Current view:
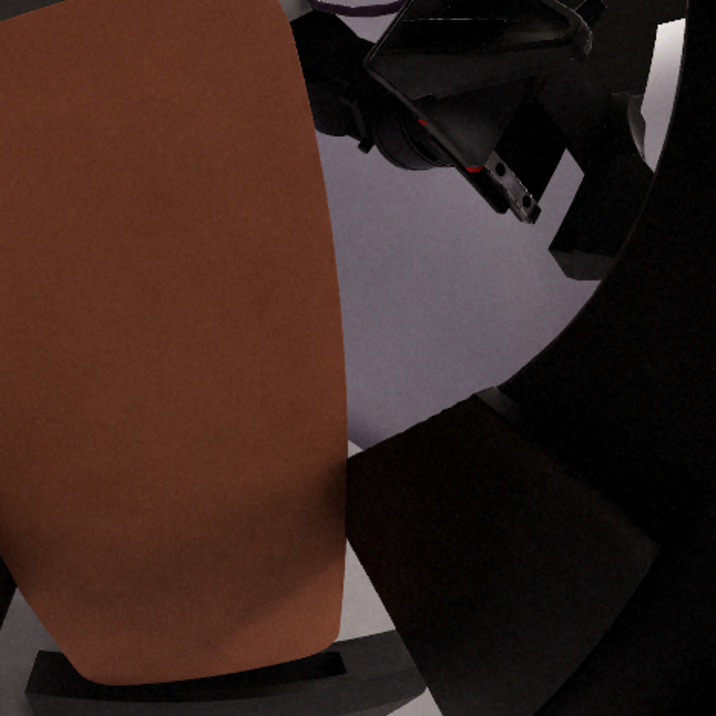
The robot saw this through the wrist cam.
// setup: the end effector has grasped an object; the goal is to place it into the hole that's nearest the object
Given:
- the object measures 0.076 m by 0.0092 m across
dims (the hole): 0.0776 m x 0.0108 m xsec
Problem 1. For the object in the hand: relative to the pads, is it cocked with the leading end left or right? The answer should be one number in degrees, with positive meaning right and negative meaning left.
1

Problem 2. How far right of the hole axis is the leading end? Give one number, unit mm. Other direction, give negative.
-4.5

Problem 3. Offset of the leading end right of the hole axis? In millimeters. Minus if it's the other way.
-4.5

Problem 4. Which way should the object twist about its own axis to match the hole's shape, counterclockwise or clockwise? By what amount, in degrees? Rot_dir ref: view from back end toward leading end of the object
1° clockwise

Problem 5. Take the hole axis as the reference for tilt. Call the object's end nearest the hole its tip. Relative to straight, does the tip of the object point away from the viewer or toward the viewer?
away

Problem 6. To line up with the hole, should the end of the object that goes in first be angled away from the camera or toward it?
toward

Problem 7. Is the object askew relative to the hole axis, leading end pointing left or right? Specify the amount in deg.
9° right

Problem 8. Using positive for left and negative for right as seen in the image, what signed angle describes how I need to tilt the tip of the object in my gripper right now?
9°
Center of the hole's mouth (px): (225, 676)
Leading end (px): (211, 664)
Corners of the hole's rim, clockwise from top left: (104, 664), (338, 650), (347, 673), (99, 689)
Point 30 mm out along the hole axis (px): (229, 616)
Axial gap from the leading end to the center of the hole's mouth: 8.3 mm
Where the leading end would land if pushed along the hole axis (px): (210, 679)
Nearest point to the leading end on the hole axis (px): (226, 661)
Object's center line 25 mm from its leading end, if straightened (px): (212, 611)
